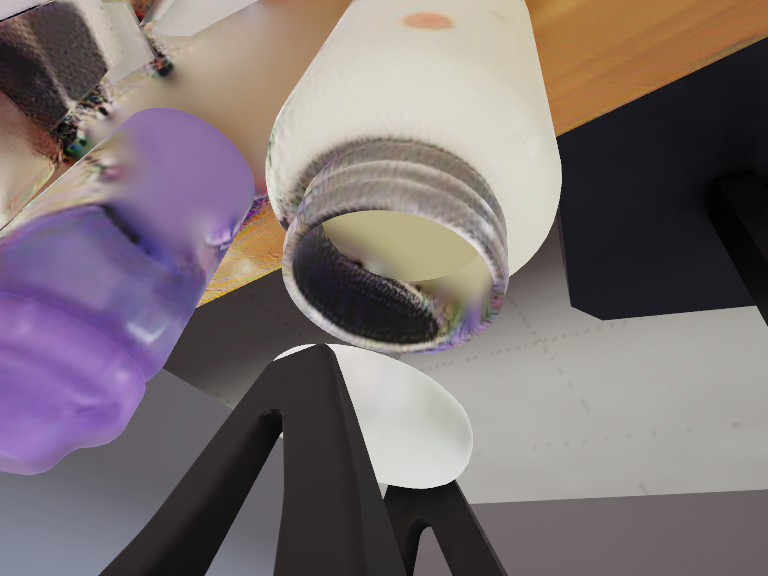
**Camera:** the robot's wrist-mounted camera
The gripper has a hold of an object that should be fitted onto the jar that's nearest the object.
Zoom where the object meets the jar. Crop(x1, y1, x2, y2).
crop(220, 90, 620, 490)
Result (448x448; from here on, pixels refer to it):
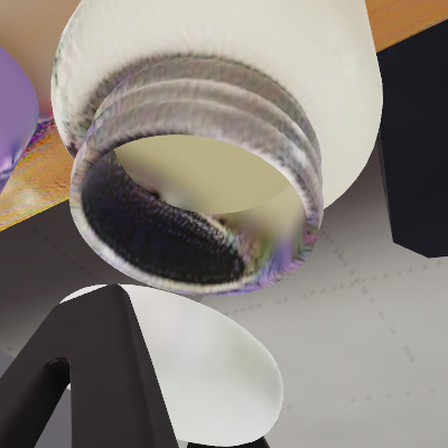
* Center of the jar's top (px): (190, 226)
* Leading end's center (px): (171, 338)
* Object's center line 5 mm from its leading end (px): (164, 359)
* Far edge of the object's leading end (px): (166, 372)
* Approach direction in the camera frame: [0.15, -0.74, 0.66]
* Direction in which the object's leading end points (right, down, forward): [0.30, -0.76, 0.57]
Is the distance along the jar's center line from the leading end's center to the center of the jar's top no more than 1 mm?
No
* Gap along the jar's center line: 0.0101 m
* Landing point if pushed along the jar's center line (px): (178, 299)
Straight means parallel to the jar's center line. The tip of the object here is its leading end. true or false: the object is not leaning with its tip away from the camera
true
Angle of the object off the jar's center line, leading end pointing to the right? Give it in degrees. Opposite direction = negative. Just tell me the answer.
8
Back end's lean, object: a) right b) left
b
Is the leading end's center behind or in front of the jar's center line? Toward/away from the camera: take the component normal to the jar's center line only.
Behind
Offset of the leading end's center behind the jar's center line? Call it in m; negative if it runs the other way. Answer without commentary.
0.0260
